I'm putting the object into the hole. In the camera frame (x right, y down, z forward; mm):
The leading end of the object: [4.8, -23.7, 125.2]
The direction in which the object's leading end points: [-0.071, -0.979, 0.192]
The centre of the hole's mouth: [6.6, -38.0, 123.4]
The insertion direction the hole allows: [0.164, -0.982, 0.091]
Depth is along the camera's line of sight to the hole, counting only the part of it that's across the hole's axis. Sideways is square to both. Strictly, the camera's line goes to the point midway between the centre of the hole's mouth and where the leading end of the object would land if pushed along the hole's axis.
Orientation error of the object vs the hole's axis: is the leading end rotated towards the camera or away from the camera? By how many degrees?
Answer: away, 6.0°
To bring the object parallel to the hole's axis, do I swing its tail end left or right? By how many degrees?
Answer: left, 13.4°
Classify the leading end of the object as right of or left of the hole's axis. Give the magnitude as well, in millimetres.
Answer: right, 0.6 mm
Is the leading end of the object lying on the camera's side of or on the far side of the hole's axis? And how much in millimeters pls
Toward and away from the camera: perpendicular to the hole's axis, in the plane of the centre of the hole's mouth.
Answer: far side, 3.1 mm
